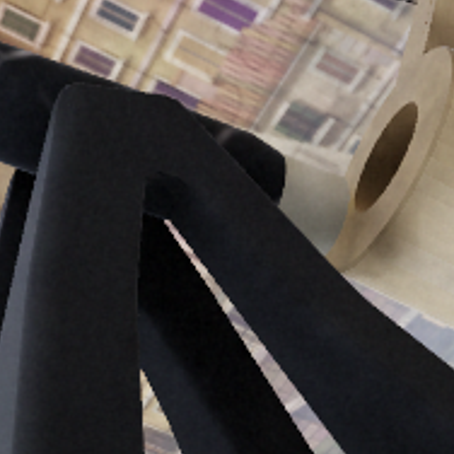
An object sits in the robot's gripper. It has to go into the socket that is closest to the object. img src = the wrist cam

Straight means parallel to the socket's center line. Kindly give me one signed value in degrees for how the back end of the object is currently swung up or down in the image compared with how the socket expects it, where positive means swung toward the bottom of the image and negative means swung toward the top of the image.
+6°

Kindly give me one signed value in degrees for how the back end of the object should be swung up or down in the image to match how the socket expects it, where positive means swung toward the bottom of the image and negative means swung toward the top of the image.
-6°

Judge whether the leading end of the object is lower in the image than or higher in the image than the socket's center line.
lower

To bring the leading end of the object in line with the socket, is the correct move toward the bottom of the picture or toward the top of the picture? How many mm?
10 mm up

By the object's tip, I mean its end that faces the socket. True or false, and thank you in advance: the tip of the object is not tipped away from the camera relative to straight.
False

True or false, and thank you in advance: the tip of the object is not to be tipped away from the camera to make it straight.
True

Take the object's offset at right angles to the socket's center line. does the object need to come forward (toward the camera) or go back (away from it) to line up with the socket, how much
forward, 2 mm

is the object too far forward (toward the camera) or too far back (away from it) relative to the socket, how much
too far back, 2 mm
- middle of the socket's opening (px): [385, 157]
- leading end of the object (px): [325, 218]
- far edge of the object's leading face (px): [310, 209]
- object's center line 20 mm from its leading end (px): [183, 167]
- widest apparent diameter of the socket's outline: 124 px
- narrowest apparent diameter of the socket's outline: 32 px
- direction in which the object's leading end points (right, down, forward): [0.85, 0.29, 0.44]
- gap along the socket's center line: 3 mm
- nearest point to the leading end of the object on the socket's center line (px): [365, 147]
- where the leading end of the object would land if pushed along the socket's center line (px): [345, 227]
